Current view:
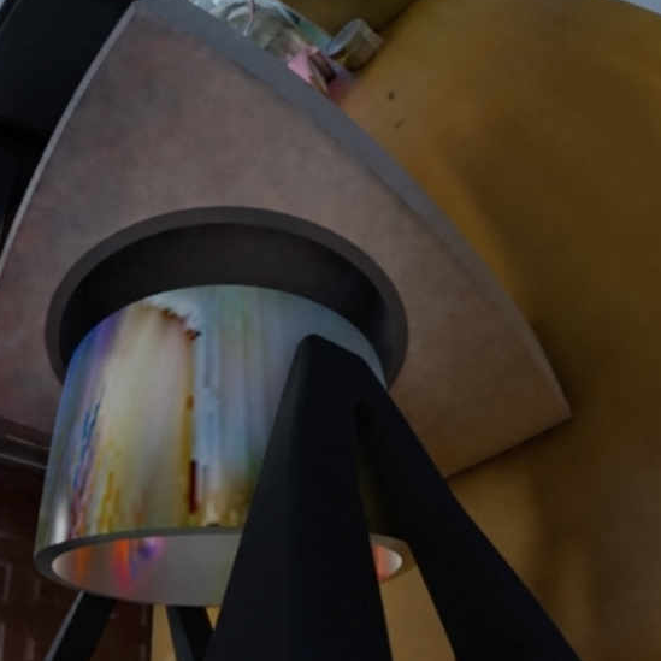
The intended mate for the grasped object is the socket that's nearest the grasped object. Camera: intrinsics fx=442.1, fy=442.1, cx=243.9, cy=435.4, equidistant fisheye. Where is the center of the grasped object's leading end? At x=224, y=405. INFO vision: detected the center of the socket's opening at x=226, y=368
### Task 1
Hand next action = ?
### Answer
Move the grasped object 11 mm toward the camera. Then guide it straight in.
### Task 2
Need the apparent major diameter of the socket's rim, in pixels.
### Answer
336 px
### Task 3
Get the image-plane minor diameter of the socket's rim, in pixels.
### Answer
227 px
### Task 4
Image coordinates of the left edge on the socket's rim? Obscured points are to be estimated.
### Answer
x=65, y=369
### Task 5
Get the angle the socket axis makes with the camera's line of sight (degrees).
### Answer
50 deg
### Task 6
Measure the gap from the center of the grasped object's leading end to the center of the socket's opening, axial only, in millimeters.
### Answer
4 mm
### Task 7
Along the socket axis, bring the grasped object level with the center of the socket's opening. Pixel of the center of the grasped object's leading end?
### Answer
x=224, y=394
